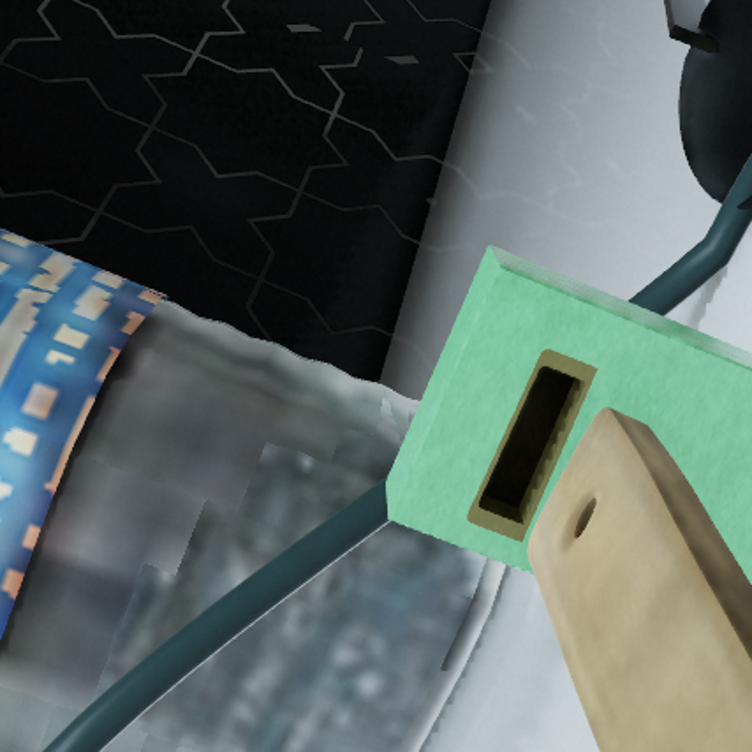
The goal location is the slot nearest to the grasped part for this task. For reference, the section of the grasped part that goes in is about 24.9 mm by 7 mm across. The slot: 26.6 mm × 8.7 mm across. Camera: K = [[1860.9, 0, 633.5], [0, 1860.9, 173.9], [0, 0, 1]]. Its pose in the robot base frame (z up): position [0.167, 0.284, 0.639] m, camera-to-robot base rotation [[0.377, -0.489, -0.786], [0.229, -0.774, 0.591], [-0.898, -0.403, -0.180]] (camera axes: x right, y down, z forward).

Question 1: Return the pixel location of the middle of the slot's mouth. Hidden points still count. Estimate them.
[531, 444]
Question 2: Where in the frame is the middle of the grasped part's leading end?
[581, 480]
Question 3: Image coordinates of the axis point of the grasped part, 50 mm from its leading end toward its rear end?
[640, 603]
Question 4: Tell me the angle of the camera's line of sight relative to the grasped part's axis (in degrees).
19°
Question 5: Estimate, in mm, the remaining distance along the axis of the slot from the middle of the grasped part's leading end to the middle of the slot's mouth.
43.3 mm
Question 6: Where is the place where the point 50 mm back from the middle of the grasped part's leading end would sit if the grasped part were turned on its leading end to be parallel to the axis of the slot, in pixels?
[632, 591]
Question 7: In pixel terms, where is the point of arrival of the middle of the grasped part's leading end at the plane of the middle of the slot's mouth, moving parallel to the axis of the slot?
[549, 412]
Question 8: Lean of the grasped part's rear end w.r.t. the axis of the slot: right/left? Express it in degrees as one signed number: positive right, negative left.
+1
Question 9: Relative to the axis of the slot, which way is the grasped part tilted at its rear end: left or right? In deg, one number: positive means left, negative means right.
-1
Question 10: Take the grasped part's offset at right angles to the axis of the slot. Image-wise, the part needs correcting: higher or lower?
Lower
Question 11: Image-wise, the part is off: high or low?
High
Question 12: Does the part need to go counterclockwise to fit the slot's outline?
Yes
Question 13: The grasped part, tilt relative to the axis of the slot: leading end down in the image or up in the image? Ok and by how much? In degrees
Up, 2°
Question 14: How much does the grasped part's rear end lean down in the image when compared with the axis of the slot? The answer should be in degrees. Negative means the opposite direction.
+2
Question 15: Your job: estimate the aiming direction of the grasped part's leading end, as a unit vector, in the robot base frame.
[-0.77, 0.64, 0.03]
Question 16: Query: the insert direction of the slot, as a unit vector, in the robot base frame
[-0.78, 0.63, 0.00]
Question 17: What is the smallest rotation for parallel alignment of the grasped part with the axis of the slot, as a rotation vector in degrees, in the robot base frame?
[-1, -1, 1]
